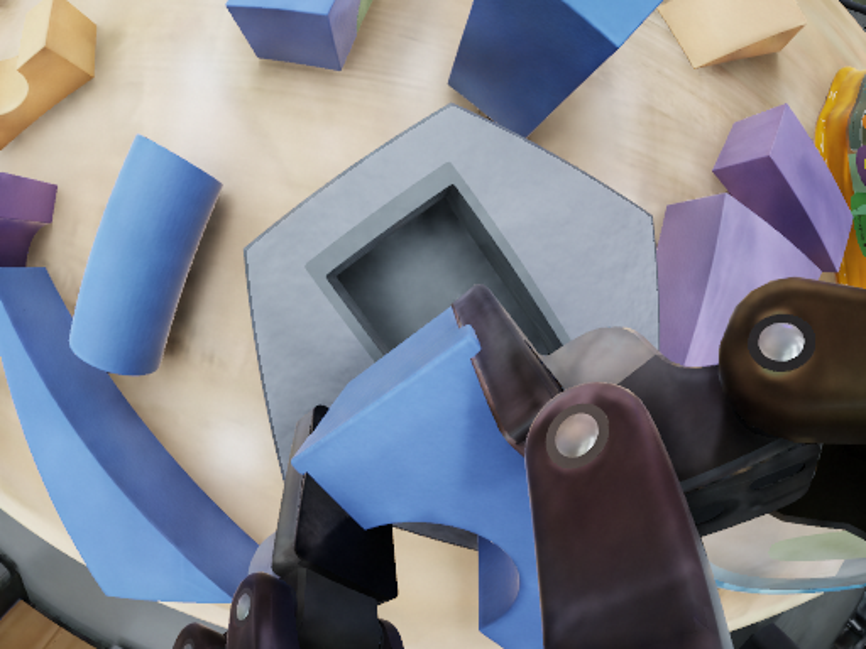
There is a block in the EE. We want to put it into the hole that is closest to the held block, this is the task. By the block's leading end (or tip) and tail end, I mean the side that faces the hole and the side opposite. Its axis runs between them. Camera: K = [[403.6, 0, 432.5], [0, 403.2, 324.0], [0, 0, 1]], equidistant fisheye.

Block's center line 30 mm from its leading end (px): (502, 528)
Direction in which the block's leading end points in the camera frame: [0.08, -0.23, 0.97]
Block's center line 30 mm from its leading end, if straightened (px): (530, 513)
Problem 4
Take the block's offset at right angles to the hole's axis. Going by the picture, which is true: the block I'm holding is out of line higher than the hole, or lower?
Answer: lower
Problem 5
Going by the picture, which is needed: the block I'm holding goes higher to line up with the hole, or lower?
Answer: higher
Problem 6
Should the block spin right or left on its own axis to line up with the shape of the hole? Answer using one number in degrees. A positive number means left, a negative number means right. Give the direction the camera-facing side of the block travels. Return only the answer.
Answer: -2
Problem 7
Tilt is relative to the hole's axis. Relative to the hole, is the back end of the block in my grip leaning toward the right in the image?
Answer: No
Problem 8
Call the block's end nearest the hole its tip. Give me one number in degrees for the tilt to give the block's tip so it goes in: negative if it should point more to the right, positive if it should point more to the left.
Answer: +10°
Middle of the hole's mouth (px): (477, 351)
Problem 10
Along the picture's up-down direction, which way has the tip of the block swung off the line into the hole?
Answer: Upward
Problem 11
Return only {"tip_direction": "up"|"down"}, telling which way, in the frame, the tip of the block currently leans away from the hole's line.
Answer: {"tip_direction": "up"}
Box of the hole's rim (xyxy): [323, 183, 603, 495]
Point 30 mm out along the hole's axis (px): (511, 381)
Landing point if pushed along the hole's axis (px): (489, 443)
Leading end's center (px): (494, 451)
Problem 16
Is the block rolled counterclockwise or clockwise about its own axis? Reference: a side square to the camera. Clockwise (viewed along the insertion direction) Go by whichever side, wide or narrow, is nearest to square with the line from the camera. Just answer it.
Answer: Counterclockwise
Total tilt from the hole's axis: 12 degrees
